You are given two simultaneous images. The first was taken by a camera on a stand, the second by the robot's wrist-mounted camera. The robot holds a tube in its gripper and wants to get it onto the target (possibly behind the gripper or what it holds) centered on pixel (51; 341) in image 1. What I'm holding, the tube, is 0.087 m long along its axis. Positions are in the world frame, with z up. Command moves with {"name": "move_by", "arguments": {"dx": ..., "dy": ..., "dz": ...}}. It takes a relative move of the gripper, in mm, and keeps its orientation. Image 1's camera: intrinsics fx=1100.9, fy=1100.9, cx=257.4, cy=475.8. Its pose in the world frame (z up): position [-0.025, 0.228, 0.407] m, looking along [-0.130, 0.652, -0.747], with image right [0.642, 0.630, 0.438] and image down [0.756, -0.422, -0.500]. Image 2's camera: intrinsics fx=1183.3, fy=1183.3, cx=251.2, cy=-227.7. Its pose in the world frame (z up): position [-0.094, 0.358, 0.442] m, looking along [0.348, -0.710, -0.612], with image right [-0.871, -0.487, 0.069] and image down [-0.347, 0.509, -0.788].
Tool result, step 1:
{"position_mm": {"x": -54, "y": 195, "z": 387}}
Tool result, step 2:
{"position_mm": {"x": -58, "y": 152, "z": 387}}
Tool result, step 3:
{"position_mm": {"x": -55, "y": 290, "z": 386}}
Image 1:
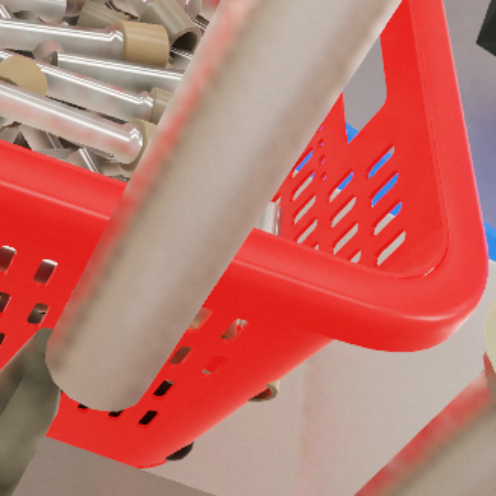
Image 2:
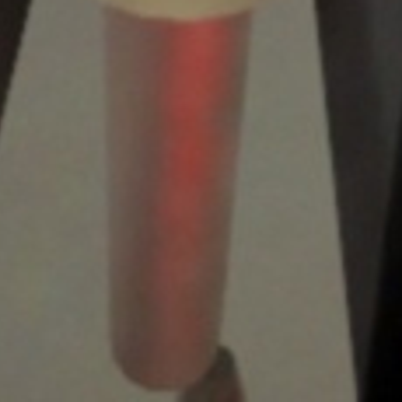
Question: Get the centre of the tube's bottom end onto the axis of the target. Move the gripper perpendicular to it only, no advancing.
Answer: {"name": "move_by", "arguments": {"dx": -6, "dy": -1, "dz": 0}}
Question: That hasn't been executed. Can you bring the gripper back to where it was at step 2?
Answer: {"name": "move_by", "arguments": {"dx": -3, "dy": -138, "dz": 1}}
